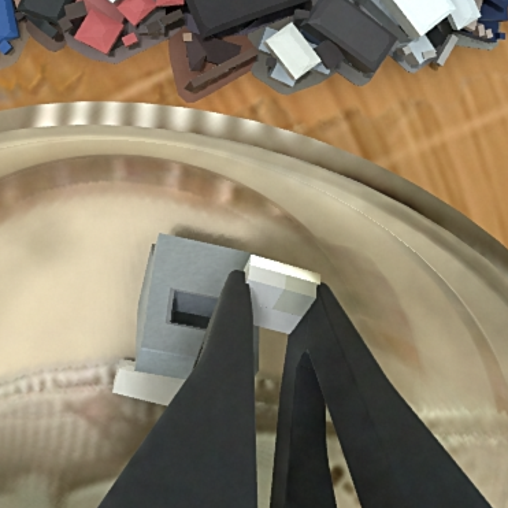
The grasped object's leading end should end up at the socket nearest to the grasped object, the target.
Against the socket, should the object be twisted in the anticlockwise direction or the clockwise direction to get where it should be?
anticlockwise
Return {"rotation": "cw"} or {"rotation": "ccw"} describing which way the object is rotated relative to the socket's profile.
{"rotation": "cw"}
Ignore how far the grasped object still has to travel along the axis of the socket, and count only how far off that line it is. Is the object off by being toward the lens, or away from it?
Toward the lens, 9.6 mm.
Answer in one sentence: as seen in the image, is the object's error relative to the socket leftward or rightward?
Its error is rightward.
